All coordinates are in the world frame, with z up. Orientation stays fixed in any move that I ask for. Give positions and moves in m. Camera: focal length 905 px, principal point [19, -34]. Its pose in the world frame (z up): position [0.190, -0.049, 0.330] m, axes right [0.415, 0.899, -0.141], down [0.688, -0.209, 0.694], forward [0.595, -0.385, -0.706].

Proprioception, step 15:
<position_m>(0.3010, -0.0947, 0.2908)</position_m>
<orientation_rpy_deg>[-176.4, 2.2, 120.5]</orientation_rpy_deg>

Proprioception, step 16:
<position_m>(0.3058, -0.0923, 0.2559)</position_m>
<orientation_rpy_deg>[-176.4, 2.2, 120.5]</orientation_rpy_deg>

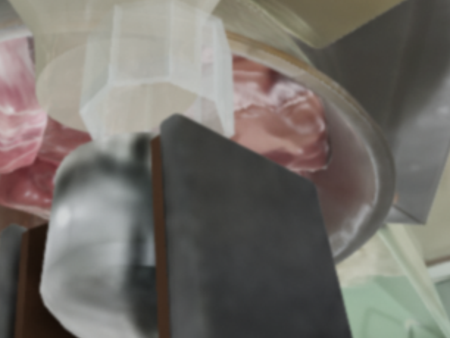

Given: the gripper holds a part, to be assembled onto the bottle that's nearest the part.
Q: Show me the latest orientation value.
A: [-176.4, 2.2, 120.5]

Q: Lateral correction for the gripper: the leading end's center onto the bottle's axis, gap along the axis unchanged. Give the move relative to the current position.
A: (-0.0037, 0.0019, 0.0000)

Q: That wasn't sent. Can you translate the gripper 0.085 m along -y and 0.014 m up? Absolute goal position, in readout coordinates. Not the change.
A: (0.3058, -0.1773, 0.2699)

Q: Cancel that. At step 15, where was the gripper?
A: (0.3010, -0.0947, 0.2908)
